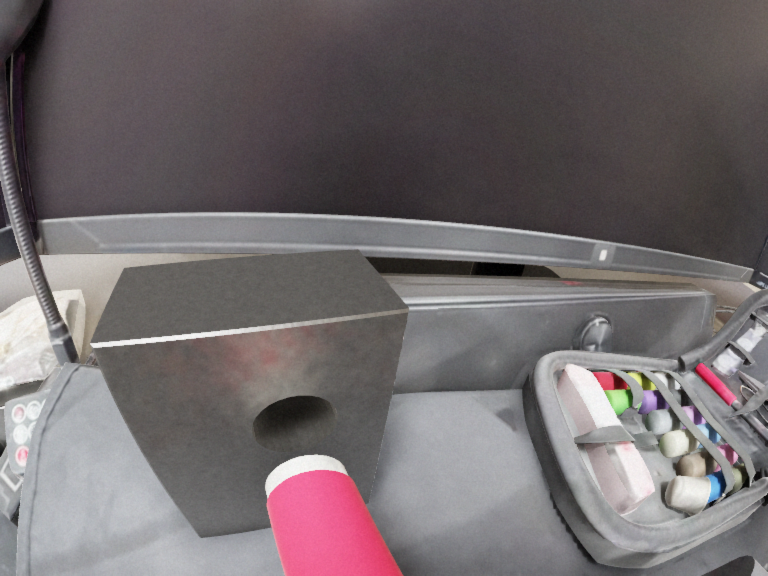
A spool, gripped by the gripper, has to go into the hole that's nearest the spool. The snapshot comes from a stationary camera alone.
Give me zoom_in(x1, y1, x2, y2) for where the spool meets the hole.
zoom_in(150, 266, 460, 576)
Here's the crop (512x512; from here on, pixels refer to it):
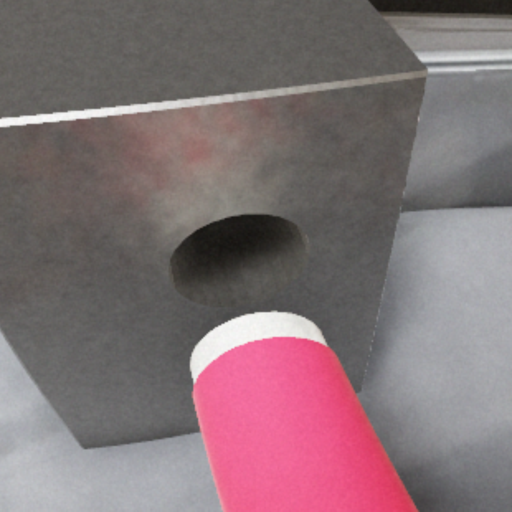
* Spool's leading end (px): (257, 355)
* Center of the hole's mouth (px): (240, 264)
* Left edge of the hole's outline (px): (170, 282)
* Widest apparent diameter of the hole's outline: 144 px
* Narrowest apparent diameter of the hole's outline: 89 px
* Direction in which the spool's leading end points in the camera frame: [-0.40, -0.33, 0.85]
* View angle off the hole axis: 52.2°
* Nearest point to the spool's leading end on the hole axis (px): (271, 358)
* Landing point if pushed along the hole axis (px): (227, 260)

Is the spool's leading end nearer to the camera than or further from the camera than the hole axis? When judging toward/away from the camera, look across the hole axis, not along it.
Nearer

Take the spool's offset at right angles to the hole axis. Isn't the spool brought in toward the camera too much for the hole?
Yes

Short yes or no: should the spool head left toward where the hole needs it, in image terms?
No

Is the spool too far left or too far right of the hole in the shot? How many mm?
Left, 2 mm

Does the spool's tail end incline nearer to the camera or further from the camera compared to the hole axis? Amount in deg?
9.4° nearer

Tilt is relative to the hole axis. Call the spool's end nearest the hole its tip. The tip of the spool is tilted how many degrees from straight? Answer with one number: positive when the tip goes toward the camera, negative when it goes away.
-9.4°
